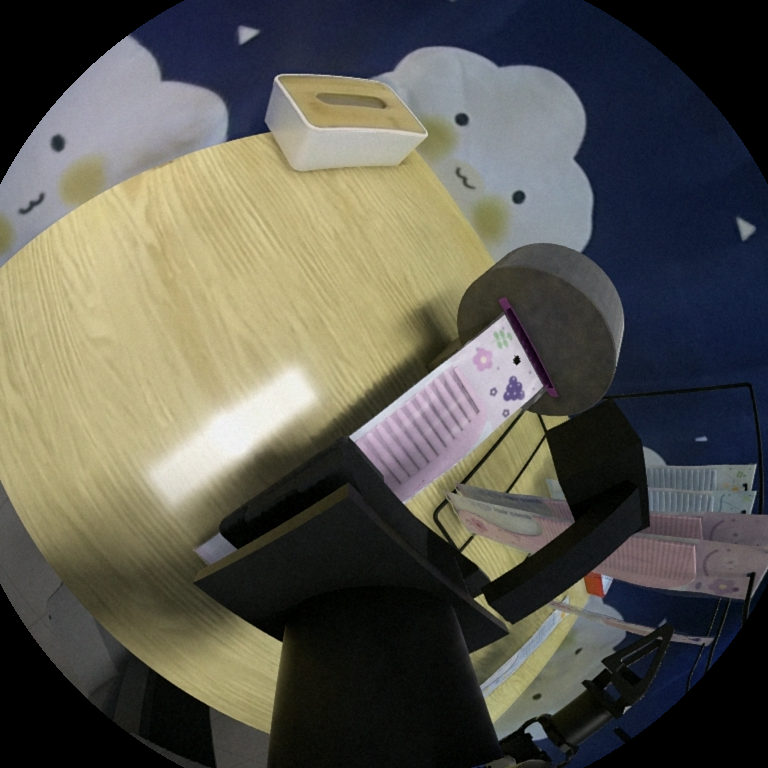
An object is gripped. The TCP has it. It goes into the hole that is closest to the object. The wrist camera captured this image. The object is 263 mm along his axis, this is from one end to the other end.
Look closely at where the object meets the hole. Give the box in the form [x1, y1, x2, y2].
[250, 200, 580, 530]
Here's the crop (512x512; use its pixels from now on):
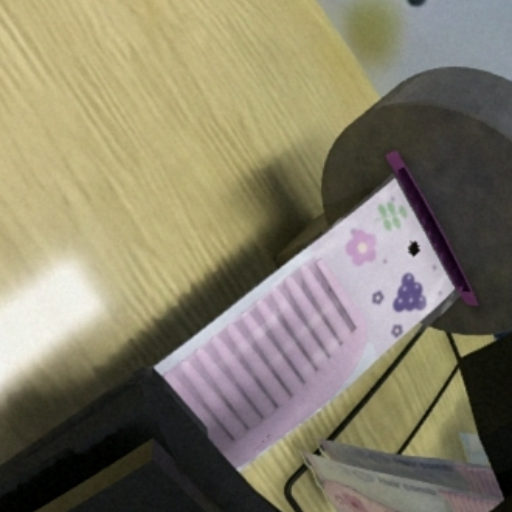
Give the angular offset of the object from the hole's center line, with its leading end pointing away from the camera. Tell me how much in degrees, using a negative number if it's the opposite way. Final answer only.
-17
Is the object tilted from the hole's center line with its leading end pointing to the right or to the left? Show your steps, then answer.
Leading end at (430, 235)
50 mm back along its center line: (350, 307)
If it were straight, that would be at (379, 309)
The difference has a component of 25.3 px to the left
At about 2.57 px/mm, that's 25.3 / 2.57 = 9.8 mm
Its rear end leans asin(9.8 / 50) = 11° that way, so its leading end points to the right
Answer: right
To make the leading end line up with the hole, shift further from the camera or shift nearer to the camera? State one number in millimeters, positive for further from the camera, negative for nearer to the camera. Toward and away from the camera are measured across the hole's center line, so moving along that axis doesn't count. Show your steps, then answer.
Leading end at (430, 235), hole at (435, 233)
Gap along the axis ≈ 3.5 mm
Pushed straight in, it lands at (432, 230)
Its miss has a component of 1.1 px nearer to the camera
Scale that way ≈ 1.7 px/mm
Offset = 1.1 / 1.7 = 0.6 mm
Answer: +0.6
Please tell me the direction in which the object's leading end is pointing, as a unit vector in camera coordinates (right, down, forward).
[0.78, -0.61, 0.10]
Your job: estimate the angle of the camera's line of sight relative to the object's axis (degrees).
59
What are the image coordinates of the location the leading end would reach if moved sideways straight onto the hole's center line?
(432, 238)
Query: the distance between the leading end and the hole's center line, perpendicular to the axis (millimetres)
1.6
